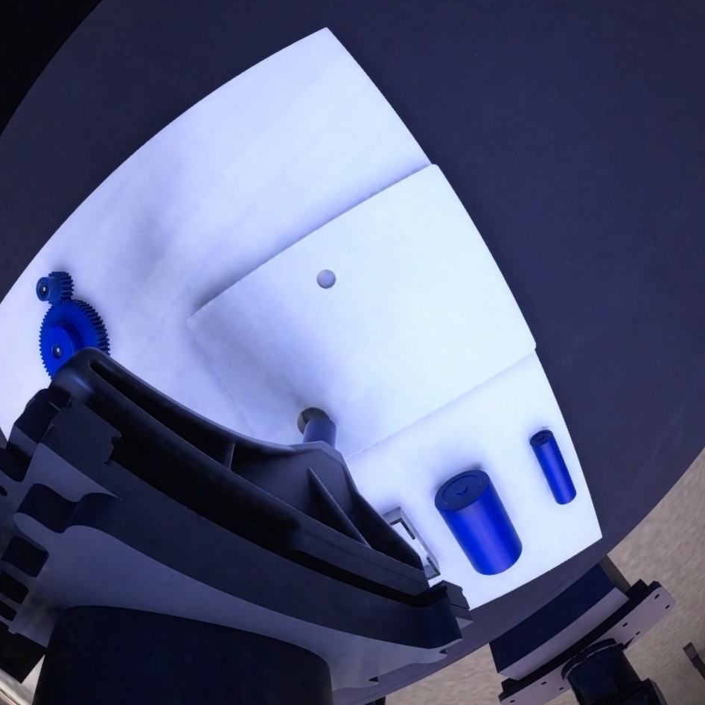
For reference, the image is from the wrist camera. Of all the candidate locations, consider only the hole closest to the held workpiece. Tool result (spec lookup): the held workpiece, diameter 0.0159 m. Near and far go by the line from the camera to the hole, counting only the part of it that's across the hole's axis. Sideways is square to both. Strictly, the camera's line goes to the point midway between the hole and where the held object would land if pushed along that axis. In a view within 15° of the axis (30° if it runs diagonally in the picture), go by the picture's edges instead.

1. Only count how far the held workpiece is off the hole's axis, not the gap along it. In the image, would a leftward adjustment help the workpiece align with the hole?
Yes
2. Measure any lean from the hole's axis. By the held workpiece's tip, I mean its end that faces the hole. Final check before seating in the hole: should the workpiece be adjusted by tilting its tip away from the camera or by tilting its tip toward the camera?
It should be adjusted by tilting its tip 6° away from the camera.
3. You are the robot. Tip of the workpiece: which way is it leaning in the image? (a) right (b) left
b
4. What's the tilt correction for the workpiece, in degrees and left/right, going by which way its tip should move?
5° right
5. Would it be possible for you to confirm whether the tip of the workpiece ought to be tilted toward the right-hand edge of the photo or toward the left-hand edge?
It ought to be tilted toward the right-hand edge.
